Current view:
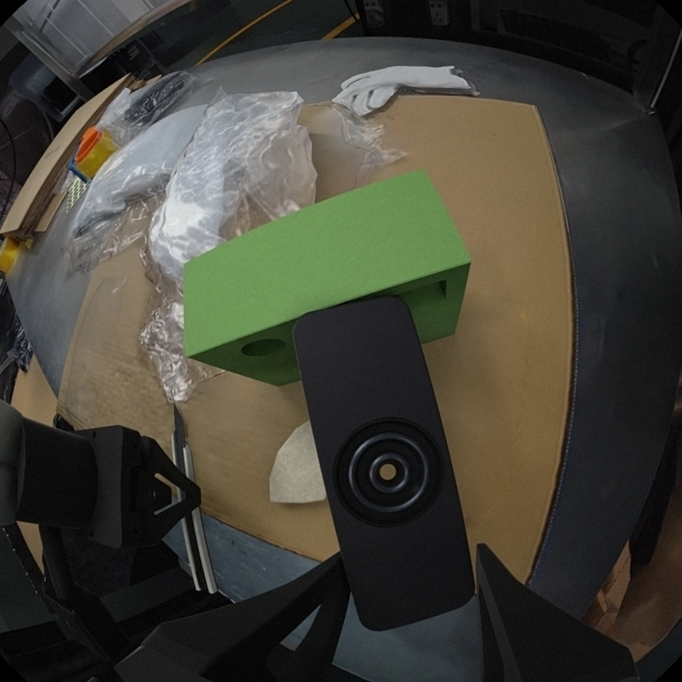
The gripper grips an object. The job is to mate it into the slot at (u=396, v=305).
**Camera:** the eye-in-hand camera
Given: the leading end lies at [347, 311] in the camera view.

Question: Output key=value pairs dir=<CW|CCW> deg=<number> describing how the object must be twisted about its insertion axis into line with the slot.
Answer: dir=CCW deg=16
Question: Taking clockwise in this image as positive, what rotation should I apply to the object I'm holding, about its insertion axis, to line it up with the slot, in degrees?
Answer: -16°
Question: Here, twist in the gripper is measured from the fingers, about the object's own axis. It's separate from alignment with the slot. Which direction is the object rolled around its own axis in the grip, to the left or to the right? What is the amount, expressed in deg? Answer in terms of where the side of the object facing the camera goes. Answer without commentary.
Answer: Right, 19°
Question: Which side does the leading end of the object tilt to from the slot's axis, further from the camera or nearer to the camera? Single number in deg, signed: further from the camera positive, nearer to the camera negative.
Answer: -2
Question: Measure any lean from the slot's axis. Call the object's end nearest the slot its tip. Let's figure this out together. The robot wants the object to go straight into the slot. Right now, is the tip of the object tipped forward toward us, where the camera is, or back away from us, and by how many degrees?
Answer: Forward toward us, 2 degrees.
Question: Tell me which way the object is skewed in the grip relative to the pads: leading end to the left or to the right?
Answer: Left
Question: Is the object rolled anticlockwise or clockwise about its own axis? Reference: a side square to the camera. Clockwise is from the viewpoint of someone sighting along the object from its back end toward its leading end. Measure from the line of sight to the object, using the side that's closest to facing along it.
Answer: Clockwise
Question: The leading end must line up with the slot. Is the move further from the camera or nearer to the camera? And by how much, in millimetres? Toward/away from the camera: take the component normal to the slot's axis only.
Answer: Further, 13 mm
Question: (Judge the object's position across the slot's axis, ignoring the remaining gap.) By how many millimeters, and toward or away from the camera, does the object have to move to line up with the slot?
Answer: 13 mm away from the camera.
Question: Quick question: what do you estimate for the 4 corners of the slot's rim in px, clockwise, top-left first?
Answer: [338, 312], [447, 278], [445, 299], [351, 328]
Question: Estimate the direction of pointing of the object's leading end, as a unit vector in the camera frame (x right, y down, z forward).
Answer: [-0.22, -0.93, 0.29]
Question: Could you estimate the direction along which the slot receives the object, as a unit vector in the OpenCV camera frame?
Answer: [-0.22, -0.92, 0.32]
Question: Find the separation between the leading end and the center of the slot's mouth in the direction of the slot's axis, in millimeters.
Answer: 2 mm
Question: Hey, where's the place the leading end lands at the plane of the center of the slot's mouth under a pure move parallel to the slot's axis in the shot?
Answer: [346, 307]
